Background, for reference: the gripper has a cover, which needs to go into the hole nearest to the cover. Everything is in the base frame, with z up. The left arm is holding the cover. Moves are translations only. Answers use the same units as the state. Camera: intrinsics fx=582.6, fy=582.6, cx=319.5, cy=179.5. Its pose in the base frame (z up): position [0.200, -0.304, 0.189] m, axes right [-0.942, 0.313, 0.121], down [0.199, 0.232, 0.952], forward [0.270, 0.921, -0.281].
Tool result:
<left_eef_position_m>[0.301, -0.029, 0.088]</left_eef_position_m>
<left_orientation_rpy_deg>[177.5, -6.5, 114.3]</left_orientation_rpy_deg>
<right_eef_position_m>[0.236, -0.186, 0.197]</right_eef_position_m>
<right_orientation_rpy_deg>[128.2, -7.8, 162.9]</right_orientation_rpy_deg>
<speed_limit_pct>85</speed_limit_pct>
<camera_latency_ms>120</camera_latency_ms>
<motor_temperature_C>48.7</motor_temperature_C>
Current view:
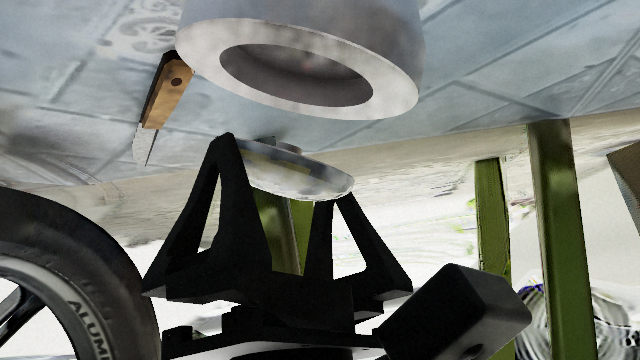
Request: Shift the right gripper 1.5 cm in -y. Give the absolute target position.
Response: [0.236, -0.201, 0.197]
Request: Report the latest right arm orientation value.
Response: [128.2, -7.8, 162.9]
